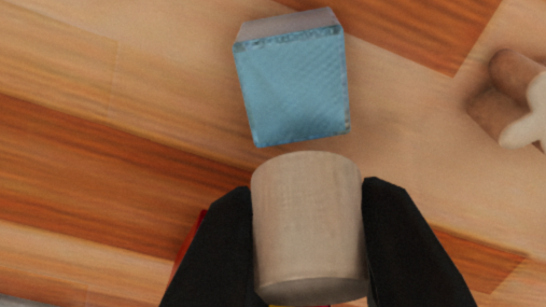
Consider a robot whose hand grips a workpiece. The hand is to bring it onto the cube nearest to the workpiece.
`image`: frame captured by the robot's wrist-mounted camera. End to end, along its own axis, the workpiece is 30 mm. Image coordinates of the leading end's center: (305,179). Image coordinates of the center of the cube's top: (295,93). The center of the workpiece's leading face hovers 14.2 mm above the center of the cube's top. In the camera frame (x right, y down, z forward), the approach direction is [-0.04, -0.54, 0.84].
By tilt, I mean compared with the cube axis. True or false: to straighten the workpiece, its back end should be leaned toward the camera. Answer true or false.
true

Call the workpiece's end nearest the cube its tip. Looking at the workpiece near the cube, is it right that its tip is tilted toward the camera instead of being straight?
Yes

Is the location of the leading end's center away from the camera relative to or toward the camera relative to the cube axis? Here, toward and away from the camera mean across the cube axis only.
Away

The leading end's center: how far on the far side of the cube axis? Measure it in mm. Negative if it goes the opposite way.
19

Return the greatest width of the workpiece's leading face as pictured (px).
110

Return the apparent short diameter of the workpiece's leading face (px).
54

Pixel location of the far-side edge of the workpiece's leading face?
(309,202)

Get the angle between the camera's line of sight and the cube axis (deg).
20.9

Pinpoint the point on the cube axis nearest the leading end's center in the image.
(297,115)

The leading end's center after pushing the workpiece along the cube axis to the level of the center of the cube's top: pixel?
(302,153)

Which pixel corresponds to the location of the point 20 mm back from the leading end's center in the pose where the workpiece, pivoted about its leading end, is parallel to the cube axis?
(311,228)
